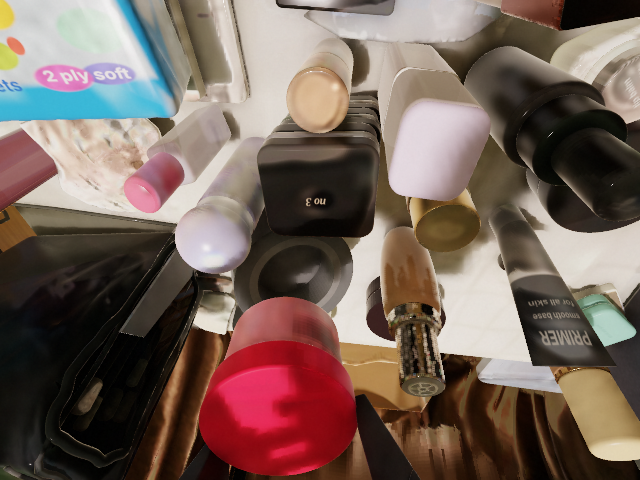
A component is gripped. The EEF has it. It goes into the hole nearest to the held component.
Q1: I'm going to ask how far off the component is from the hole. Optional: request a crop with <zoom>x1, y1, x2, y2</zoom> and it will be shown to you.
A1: <zoom>80, 110, 450, 480</zoom>
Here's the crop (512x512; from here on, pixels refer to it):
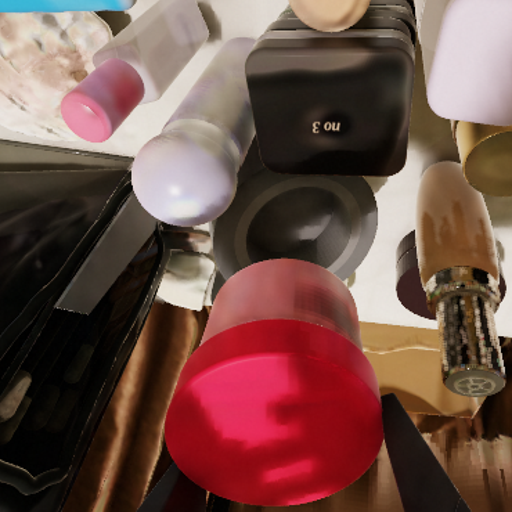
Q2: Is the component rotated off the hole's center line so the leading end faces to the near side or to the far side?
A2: far side
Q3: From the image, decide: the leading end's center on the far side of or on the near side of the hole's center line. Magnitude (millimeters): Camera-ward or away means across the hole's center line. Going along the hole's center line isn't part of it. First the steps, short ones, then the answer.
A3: Leading end at (285, 318), hole at (301, 236)
Gap along the axis ≈ 61.4 mm
Pushed straight in, it lands at (252, 225)
Its miss has a component of 29.0 px to the near side
Scale that way ≈ 1.75 px/mm
Offset = 29.0 / 1.75 = 16.6 mm
Answer: near side, 16.6 mm
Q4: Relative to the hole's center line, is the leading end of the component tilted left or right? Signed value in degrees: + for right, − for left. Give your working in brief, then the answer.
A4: Leading end at (285, 318)
30 mm back along its center line: (279, 391)
If it were straight, that would be at (311, 391)
The difference has a component of 28.8 px left
At about 3.7 px/mm, that's 28.8 / 3.7 = 7.8 mm
Its rear end leans asin(7.8 / 30) = 15° that way, so its leading end points right
Answer: 15
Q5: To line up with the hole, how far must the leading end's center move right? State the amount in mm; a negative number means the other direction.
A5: 18.7
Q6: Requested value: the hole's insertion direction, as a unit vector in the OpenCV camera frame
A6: [-0.33, -0.42, 0.84]
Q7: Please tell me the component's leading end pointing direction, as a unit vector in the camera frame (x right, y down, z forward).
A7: [-0.05, -0.39, 0.92]
